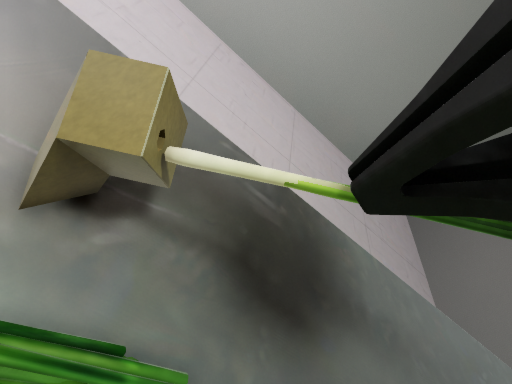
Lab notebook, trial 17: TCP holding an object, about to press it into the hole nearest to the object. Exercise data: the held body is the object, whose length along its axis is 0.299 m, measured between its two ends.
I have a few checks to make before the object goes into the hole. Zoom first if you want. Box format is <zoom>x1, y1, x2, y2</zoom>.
<zoom>130, 90, 250, 210</zoom>
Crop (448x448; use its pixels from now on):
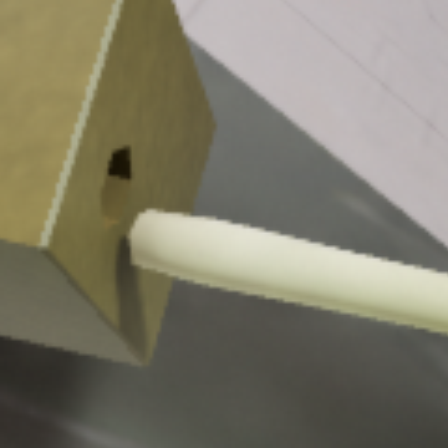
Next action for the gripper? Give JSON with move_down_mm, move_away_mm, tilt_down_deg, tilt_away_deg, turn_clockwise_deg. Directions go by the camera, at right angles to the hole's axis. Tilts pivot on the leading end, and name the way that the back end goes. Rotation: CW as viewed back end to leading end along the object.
{"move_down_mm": -4.2, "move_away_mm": -3.6, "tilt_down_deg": 0, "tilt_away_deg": 1, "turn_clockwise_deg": 0}
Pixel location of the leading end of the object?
[128, 234]
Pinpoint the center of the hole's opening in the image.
[116, 187]
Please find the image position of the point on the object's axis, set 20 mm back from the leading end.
[324, 276]
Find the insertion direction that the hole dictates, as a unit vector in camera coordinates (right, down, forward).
[-0.98, -0.22, -0.01]
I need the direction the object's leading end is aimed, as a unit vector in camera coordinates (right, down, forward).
[-0.98, -0.21, 0.00]
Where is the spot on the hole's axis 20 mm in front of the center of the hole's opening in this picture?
[318, 232]
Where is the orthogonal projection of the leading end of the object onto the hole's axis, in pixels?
[126, 189]
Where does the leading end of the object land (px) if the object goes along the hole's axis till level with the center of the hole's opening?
[118, 231]
